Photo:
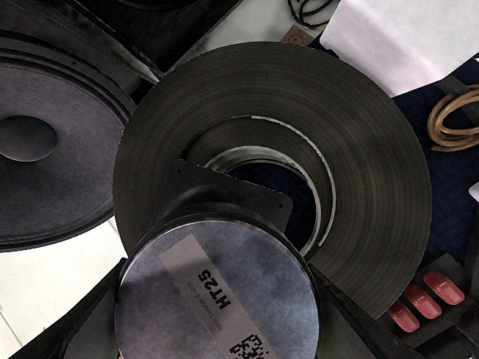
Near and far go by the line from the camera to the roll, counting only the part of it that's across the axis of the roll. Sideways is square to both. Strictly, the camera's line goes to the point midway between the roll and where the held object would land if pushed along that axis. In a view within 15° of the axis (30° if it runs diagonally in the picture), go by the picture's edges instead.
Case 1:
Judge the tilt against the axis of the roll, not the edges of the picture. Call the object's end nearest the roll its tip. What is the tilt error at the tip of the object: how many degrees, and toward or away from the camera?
5° away from the camera

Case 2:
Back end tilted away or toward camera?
toward

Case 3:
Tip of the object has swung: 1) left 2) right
1

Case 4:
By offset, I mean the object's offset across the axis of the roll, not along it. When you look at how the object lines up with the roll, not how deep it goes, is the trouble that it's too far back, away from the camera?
Yes

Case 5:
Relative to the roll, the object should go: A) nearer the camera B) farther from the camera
A

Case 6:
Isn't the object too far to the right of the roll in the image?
No

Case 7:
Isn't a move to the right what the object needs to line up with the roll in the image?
Yes

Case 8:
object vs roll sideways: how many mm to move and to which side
10.8 mm, right
